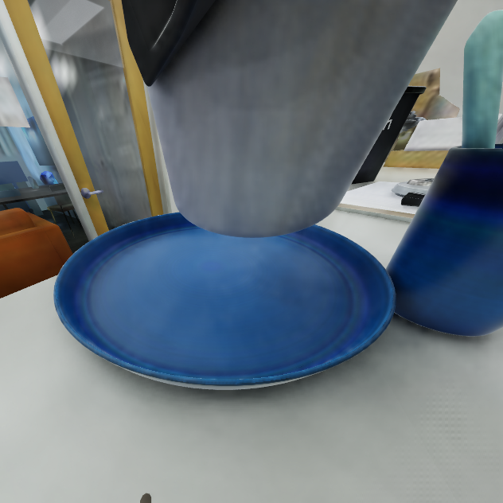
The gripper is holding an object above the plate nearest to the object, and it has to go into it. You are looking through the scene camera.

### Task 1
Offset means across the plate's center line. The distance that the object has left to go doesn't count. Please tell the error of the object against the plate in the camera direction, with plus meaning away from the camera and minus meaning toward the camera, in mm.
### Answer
+8.5 mm
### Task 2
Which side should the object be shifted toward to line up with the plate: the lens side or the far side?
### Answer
the lens side
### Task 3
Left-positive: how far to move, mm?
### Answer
27.7 mm
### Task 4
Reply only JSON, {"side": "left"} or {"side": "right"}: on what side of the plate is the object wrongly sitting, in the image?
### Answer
{"side": "right"}
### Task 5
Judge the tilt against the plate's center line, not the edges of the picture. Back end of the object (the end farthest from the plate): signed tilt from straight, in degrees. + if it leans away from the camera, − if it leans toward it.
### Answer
-15°
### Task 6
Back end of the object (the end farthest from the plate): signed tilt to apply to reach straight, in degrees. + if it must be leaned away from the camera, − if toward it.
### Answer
15°
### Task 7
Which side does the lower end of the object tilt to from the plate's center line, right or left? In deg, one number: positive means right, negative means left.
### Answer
1
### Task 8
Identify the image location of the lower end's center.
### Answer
(250, 194)
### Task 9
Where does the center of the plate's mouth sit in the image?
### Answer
(212, 247)
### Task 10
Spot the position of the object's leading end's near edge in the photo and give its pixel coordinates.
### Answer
(253, 240)
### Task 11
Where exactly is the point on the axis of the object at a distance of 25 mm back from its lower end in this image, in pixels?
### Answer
(256, 153)
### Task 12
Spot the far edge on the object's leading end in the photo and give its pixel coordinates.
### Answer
(249, 165)
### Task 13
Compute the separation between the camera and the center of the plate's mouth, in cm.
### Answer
16.8 cm
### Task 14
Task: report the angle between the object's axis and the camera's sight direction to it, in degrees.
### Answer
65
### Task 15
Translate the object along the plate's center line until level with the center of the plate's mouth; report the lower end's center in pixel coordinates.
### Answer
(244, 244)
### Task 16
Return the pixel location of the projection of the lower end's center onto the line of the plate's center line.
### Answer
(212, 197)
